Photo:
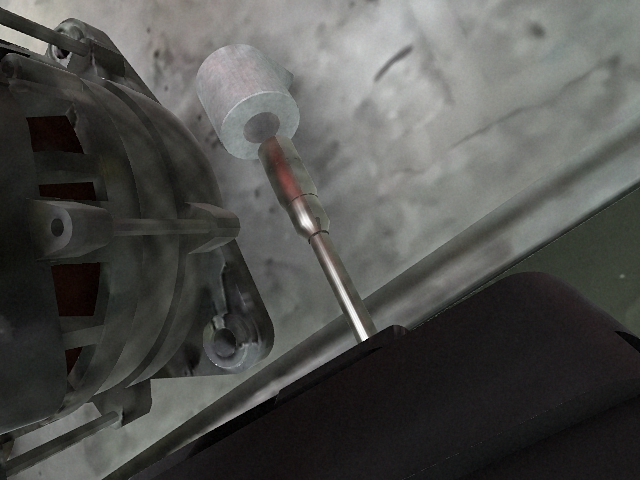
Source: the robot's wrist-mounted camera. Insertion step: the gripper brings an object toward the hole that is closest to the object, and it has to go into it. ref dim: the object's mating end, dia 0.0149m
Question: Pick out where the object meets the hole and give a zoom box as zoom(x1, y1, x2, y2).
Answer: zoom(180, 80, 350, 250)
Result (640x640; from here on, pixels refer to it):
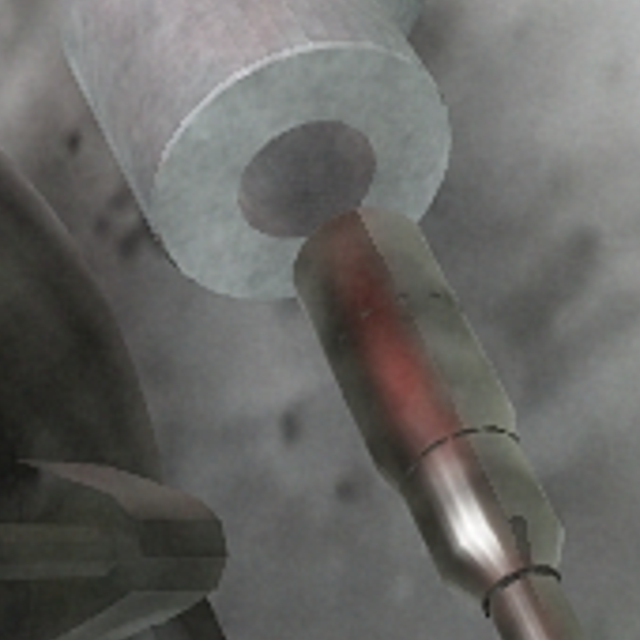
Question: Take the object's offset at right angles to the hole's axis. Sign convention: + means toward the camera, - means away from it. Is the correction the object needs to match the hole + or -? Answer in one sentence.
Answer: The correction is +.
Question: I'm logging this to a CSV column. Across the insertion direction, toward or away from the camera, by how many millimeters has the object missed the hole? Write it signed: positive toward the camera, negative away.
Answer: -2
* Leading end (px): [355, 256]
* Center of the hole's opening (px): [308, 181]
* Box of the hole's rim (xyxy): [237, 121, 376, 238]
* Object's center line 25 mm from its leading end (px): [441, 431]
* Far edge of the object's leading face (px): [378, 296]
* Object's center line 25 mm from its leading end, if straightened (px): [453, 425]
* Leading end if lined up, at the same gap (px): [344, 244]
